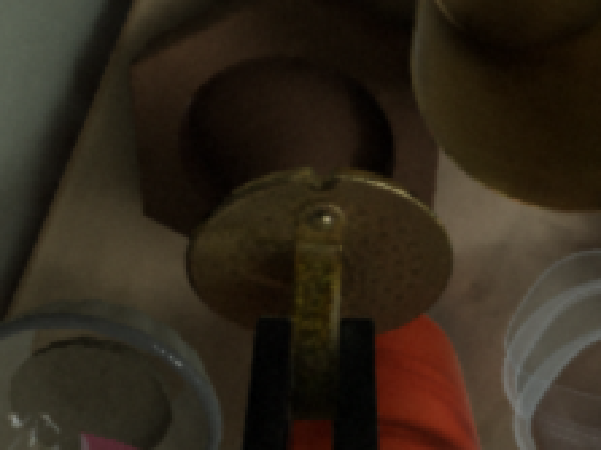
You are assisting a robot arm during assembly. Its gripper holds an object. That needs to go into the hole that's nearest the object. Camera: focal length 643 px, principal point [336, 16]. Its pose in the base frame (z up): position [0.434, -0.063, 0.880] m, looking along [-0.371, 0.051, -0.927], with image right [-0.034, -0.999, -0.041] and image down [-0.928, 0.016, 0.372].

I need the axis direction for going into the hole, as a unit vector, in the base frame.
[0.00, 0.00, -1.00]
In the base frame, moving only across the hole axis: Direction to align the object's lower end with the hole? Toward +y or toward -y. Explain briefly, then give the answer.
Move to the right ≈ -12.1 mm, along [-0.17, -0.99, 0.00]
Move further from the camera ≈ -2.2 mm, along [-0.99, 0.17, 0.00]
y: -12.1 × -0.99 + -2.2 × 0.17 = 11.6 mm
Answer: +y
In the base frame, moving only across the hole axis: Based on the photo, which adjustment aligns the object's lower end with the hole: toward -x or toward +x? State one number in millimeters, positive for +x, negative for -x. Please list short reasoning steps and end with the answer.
Move to the right ≈ -12.1 mm, along [-0.17, -0.99, 0.00]
Move further from the camera ≈ -2.2 mm, along [-0.99, 0.17, 0.00]
x: -12.1 × -0.17 + -2.2 × -0.99 = 4.2 mm
Answer: 4.2
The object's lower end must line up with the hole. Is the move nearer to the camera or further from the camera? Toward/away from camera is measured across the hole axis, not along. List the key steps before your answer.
Leading end at [320, 255], hole at [286, 153]
Gap along the axis ≈ 34.3 mm
Pushed straight in, it lands at [328, 166]
Its miss has a component of 6.8 px further from the camera
Scale that way ≈ 3.05 px/mm
Offset = 6.8 / 3.05 = 2.2 mm
Answer: Nearer
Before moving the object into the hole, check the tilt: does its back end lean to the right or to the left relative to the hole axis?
Right
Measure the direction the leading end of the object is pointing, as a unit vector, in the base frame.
[0.19, 0.08, -0.98]
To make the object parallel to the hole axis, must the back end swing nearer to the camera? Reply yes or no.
Yes
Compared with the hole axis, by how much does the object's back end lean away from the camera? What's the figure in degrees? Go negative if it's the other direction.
10
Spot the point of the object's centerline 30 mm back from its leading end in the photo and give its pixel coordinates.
[323, 391]
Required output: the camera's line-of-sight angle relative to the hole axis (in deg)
35 deg
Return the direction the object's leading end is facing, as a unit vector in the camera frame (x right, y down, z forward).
[-0.04, -0.54, 0.84]
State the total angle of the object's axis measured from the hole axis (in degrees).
12 deg
